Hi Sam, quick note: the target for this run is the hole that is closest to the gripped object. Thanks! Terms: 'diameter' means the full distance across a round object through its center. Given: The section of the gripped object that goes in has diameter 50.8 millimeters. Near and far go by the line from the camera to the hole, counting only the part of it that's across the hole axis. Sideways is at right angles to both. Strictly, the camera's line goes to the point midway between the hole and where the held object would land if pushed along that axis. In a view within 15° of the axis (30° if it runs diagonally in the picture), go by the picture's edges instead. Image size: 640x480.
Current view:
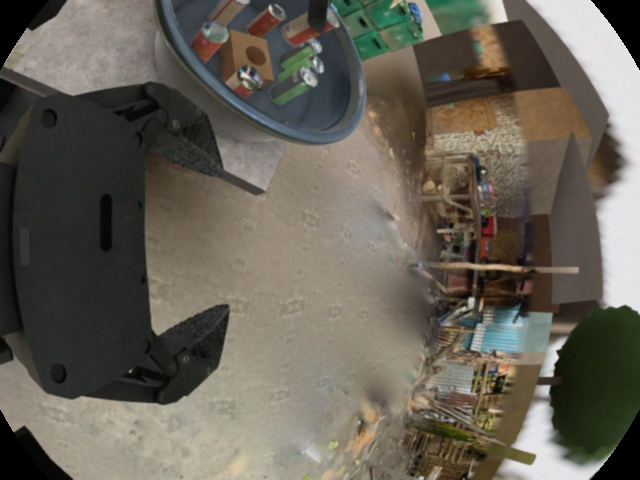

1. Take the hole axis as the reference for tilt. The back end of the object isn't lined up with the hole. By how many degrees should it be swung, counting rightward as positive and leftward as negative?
-5°
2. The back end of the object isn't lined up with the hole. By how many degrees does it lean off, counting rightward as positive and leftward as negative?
+5°
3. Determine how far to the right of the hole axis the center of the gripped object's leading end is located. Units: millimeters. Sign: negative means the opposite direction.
+10.9
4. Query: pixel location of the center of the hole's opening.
(256, 55)
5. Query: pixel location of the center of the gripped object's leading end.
(290, 35)
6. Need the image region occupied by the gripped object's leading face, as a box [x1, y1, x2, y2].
[281, 25, 299, 46]
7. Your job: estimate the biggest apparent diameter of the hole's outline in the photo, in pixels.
24
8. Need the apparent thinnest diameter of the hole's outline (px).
15
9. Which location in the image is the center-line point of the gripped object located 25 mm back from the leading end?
(301, 29)
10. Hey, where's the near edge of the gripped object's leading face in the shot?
(285, 39)
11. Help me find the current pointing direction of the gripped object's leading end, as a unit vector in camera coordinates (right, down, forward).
[-0.82, 0.03, 0.57]
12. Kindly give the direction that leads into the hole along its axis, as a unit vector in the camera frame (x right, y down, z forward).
[-0.76, 0.04, 0.65]
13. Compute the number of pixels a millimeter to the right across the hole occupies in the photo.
0.5
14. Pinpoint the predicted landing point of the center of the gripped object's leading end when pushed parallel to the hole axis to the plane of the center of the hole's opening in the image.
(260, 58)
